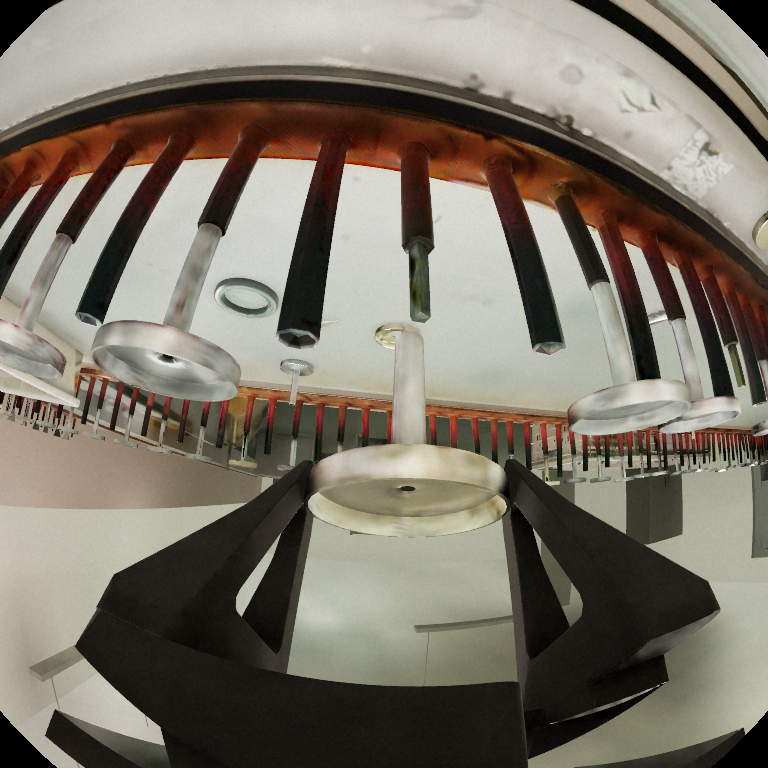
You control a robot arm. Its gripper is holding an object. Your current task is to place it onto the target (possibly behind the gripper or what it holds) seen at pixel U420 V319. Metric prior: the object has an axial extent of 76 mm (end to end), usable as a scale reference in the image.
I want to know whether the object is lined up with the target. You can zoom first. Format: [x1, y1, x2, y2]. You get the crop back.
[360, 260, 500, 400]
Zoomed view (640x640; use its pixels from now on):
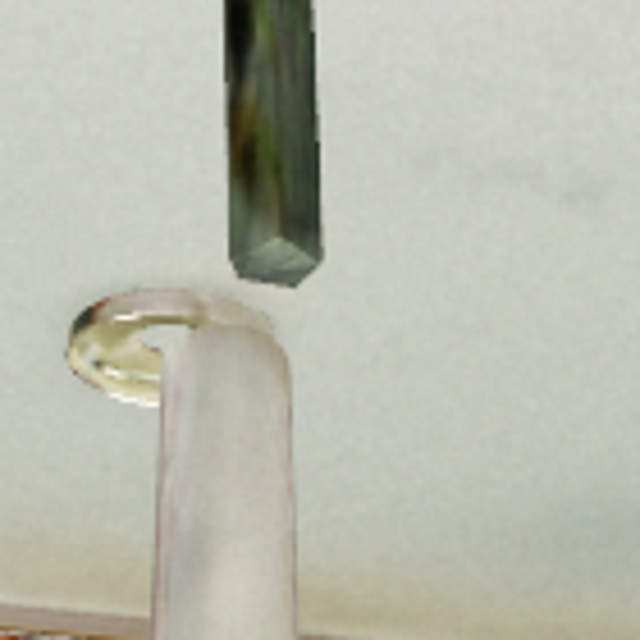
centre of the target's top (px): (275, 269)
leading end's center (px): (225, 370)
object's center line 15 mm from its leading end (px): (225, 490)
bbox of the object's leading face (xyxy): [160, 323, 290, 414]
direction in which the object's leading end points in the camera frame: [0.05, -0.79, 0.61]
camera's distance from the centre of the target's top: 15.0 cm
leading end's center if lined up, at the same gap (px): (274, 340)
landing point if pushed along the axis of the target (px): (227, 301)
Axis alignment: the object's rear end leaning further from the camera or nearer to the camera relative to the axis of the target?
nearer
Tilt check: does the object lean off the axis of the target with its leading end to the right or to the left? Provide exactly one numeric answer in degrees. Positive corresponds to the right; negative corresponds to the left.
-1.4
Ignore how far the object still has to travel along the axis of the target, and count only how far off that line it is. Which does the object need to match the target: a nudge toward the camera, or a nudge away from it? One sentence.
It needs a nudge toward the camera.
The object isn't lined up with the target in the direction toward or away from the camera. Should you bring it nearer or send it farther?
Nearer
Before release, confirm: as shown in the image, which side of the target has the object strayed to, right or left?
Left
